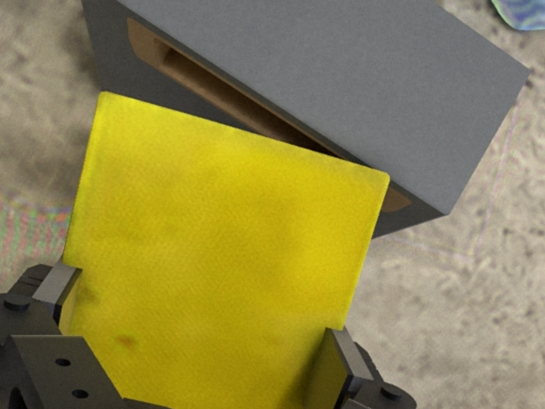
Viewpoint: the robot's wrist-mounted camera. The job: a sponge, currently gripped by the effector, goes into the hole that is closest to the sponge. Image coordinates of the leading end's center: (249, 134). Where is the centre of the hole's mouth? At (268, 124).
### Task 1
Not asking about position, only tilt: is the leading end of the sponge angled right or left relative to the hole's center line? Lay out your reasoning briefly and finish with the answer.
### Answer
Leading end at (249, 134)
50 mm back along its center line: (199, 319)
If it were straight, that would be at (150, 304)
The difference has a component of 52.2 px right
At about 3.81 px/mm, that's 52.2 / 3.81 = 13.7 mm
Its back end leans asin(13.7 / 50) = 16° that way, so its leading end points left
Final answer: Left
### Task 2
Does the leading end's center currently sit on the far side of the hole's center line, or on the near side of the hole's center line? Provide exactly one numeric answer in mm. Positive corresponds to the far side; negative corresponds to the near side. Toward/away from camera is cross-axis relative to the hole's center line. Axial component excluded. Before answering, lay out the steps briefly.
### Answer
Leading end at (249, 134), hole at (268, 124)
Gap along the axis ≈ 12.5 mm
Pushed straight in, it lands at (274, 92)
Its miss has a component of 30.1 px to the near side
Scale that way ≈ 1.45 px/mm
Offset = 30.1 / 1.45 = 20.8 mm
Final answer: -20.8
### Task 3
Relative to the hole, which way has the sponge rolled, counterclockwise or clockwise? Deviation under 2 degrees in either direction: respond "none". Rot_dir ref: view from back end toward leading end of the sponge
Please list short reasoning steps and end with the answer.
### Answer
Across its leading end, its midline runs from (103, 91) to (383, 174)
Matched to the hole, that would run from (104, 92) to (387, 174)
So it's rolled about 4° clockwise
Final answer: Clockwise
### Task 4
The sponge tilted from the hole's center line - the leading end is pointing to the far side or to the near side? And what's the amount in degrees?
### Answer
14 degrees to the near side
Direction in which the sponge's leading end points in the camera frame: [0.26, -0.93, -0.24]
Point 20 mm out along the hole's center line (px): (234, 183)
